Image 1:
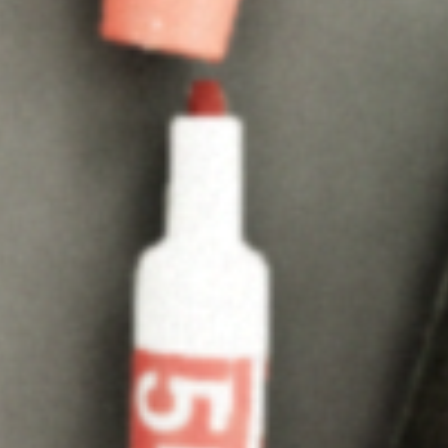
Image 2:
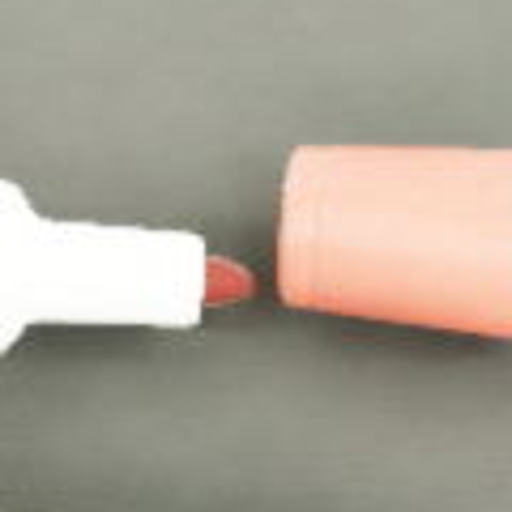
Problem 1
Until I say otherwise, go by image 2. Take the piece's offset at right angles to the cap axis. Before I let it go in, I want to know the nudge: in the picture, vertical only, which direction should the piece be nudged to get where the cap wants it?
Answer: Up
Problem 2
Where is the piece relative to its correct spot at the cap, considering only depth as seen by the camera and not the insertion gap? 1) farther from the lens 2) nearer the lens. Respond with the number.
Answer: 2
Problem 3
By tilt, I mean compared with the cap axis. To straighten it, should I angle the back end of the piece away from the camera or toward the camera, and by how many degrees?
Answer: Away from the camera, 12 degrees
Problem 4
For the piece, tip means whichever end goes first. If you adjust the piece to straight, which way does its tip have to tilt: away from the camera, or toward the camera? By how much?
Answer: Toward the camera, 12 degrees
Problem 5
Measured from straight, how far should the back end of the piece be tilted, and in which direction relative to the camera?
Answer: 12°, away from the camera
